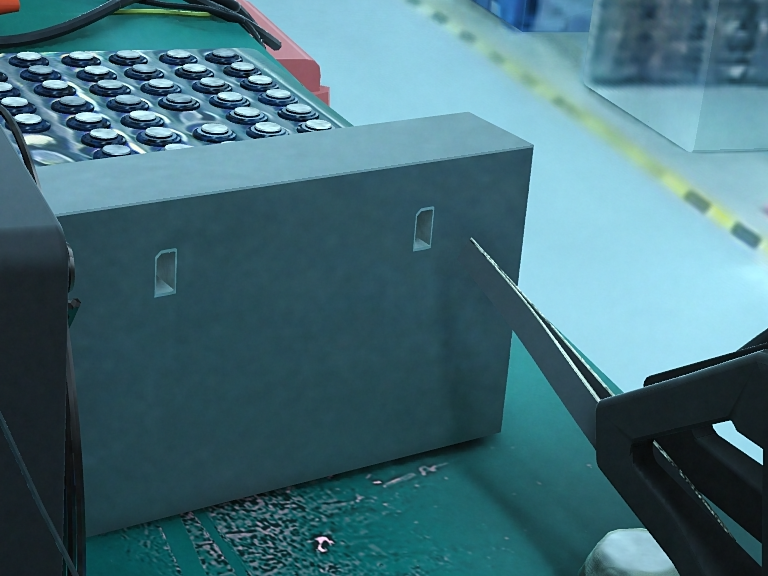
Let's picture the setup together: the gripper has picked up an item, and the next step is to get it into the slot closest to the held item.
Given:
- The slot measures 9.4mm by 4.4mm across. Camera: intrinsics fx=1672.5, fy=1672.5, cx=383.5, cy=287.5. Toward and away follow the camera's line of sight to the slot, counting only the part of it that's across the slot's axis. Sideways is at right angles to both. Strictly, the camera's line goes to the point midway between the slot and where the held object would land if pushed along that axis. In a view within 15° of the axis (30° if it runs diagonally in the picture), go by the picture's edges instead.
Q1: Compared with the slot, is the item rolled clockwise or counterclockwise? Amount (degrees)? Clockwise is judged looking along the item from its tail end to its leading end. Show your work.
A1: Across its leading end, its midline runs from [457, 257] to [470, 237]
Matched to the slot, that would run from [460, 257] to [467, 237]
So it's rolled about 15° clockwise
=> Clockwise, 15 degrees

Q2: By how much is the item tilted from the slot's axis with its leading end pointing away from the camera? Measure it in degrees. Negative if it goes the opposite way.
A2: -13

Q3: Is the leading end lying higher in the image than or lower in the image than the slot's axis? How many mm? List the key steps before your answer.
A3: Leading end at [463, 247], slot at [423, 228]
Gap along the axis ≈ 16.6 mm
Pushed straight in, it lands at [423, 222]
Its miss has a component of 5.4 px up in the image
Scale that way ≈ 4.24 px/mm
Offset = 5.4 / 4.24 = 1.3 mm
=> Higher, 1.3 mm

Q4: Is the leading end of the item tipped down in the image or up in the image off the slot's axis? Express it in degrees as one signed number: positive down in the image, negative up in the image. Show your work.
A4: Leading end at [463, 247]
50 mm back along its center line: [585, 403]
If it were straight, that would be at [603, 333]
The difference has a component of 69.8 px down in the image
At about 4.79 px/mm, that's 69.8 / 4.79 = 14.6 mm
Its tail end leans asin(14.6 / 50) = 17° that way, so its leading end points up in the image
=> -17

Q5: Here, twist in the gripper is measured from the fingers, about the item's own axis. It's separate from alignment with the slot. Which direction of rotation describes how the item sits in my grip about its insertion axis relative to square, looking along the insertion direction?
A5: Clockwise

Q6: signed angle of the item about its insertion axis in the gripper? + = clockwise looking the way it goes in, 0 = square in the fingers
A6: +14°

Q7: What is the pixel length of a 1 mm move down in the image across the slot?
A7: 4.2

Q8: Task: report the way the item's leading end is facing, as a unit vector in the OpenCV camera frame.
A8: [-0.49, -0.68, 0.55]

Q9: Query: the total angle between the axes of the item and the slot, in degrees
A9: 21 degrees
